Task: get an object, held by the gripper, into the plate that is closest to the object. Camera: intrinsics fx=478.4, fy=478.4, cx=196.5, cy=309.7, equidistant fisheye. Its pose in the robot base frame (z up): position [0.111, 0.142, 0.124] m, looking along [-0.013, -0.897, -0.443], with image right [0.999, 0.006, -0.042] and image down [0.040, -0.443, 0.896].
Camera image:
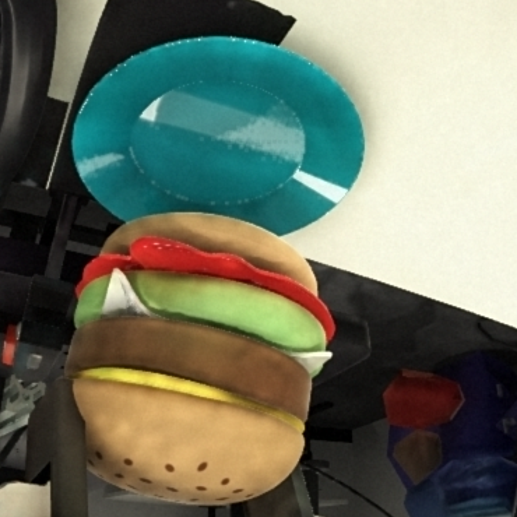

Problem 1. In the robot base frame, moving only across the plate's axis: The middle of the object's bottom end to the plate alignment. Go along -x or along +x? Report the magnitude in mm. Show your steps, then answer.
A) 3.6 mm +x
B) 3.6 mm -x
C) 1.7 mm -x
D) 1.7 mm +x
Move right ≈ 1.8 mm, along [1.00, 0.02, 0.00]
Move to the far side ≈ -3.6 mm, along [0.02, -1.00, 0.00]
x: 1.8 × 1.0 + -3.6 × 0.02 = 1.7 mm
Final answer: D
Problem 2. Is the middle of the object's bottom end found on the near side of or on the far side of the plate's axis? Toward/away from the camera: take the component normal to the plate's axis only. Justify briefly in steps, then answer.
Leading end at (211, 263), plate at (219, 162)
Gap along the axis ≈ 38.7 mm
Pushed straight in, it lands at (214, 169)
Its miss has a component of 7.1 px to the far side
Scale that way ≈ 1.98 px/mm
Offset = 7.1 / 1.98 = 3.6 mm
Final answer: far side
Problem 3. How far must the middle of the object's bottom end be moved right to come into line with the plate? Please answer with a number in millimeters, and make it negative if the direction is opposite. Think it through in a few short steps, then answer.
Leading end at (211, 263), plate at (219, 162)
Gap along the axis ≈ 38.7 mm
Pushed straight in, it lands at (214, 169)
Its miss has a component of 5.3 px left
Scale that way ≈ 2.92 px/mm
Offset = 5.3 / 2.92 = 1.8 mm
Final answer: 1.8
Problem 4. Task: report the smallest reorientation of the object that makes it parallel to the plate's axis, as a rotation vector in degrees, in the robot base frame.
[-5, 9, 0]
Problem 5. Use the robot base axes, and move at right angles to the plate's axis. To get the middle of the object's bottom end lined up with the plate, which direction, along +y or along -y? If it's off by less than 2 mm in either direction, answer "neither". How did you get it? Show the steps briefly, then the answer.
Move right ≈ 1.8 mm, along [1.00, 0.02, 0.00]
Move to the far side ≈ -3.6 mm, along [0.02, -1.00, 0.00]
y: 1.8 × 0.02 + -3.6 × -1.0 = 3.6 mm
Final answer: +y
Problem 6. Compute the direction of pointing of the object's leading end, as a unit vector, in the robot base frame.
[0.15, 0.09, -0.98]
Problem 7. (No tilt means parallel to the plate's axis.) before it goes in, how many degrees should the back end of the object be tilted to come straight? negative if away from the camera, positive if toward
+5°
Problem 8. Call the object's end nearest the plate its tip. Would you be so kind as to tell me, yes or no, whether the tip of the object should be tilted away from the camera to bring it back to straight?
Yes
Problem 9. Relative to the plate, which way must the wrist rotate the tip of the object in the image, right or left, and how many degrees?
Left, 9 degrees
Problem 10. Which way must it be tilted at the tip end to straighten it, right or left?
left
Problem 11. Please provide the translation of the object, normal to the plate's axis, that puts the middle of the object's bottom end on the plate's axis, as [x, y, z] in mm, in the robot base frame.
[1.7, 3.6, 0.0]
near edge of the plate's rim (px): (222, 45)
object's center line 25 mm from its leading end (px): (195, 342)
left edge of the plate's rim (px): (83, 162)
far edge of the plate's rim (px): (216, 240)
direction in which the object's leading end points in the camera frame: [0.19, -0.92, 0.35]
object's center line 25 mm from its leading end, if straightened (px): (208, 340)
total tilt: 10 degrees
